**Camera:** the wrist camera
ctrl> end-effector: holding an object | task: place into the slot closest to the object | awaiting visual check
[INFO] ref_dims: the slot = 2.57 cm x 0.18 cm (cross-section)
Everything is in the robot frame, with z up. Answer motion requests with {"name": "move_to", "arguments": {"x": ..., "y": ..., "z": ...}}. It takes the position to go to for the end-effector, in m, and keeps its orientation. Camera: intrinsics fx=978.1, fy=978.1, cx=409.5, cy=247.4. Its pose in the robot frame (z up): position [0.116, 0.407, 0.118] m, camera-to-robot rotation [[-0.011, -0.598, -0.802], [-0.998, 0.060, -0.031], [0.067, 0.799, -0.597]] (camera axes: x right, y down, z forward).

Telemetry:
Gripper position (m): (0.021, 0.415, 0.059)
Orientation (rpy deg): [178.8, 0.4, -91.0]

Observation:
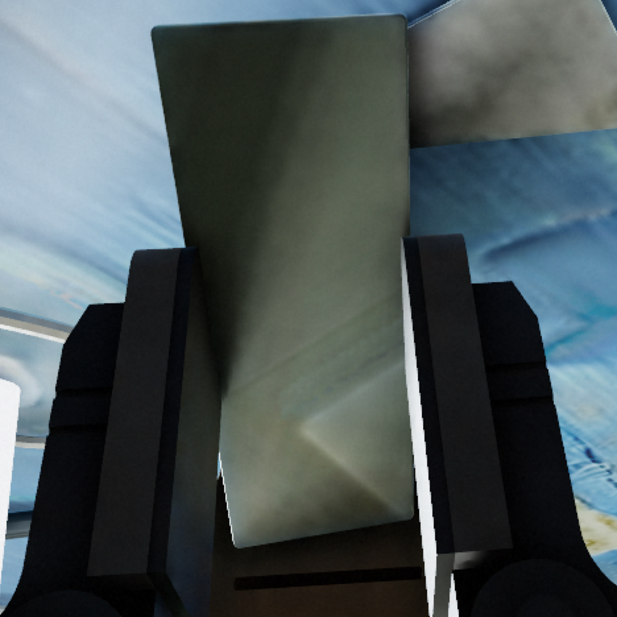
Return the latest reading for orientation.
[178.8, 0.4, -91.0]

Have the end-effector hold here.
{"name": "move_to", "arguments": {"x": 0.021, "y": 0.415, "z": 0.059}}
